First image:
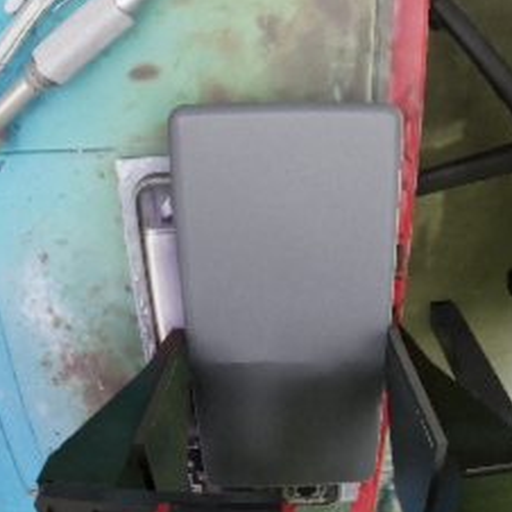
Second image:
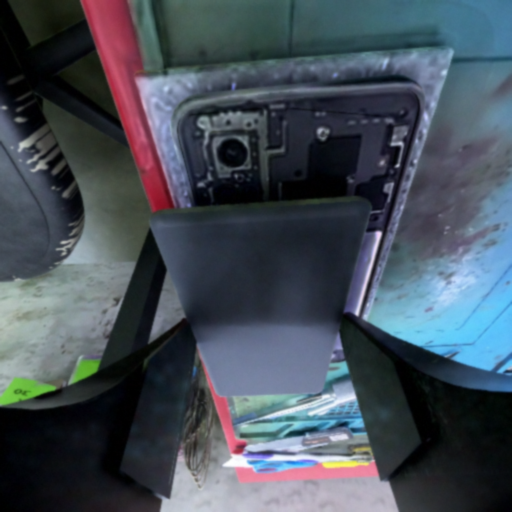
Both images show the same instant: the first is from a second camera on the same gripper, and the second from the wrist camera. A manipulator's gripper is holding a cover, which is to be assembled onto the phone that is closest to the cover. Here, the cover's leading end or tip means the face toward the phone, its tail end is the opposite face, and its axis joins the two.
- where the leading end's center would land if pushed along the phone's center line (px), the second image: (264, 322)
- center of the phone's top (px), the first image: (246, 345)
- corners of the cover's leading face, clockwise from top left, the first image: (166, 104), (403, 102), (375, 480), (206, 485)
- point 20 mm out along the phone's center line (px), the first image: (243, 377)
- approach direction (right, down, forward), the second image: [-0.04, -0.69, 0.72]
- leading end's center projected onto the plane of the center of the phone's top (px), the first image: (288, 321)
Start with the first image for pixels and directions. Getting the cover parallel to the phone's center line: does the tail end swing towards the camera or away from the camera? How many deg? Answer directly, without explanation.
away, 1°
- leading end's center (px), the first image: (288, 329)
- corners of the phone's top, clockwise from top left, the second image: (211, 244), (385, 230), (350, 350), (238, 358)
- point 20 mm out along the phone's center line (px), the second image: (301, 345)
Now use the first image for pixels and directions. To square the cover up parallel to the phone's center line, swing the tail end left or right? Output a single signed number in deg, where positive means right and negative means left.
-1
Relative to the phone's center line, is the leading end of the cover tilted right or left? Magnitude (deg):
left, 1°
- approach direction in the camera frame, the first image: [-0.03, -0.37, 0.93]
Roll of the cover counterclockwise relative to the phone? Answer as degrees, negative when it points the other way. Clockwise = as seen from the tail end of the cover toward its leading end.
-1
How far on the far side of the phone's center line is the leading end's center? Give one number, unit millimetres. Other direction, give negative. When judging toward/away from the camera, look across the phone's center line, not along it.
-11.2
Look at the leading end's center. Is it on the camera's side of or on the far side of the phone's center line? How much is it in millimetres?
camera's side, 11.2 mm
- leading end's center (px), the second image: (265, 331)
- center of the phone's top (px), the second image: (295, 308)
